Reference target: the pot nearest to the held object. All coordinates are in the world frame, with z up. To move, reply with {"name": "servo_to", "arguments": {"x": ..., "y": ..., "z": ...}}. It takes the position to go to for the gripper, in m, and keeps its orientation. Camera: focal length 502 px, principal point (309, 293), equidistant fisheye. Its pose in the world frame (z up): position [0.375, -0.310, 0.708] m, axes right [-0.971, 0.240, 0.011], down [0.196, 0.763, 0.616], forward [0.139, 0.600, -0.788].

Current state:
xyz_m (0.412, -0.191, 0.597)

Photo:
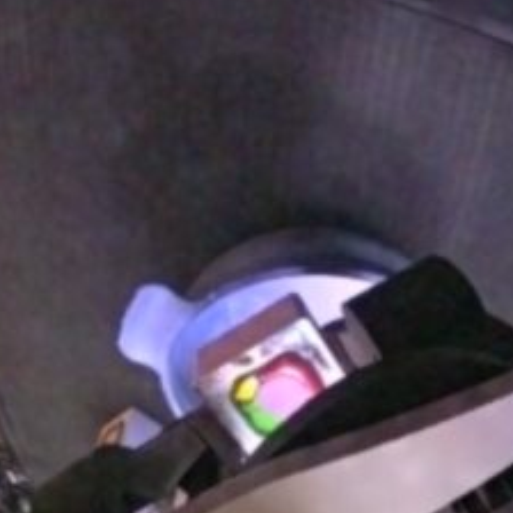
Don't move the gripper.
{"name": "servo_to", "arguments": {"x": 0.412, "y": -0.191, "z": 0.597}}
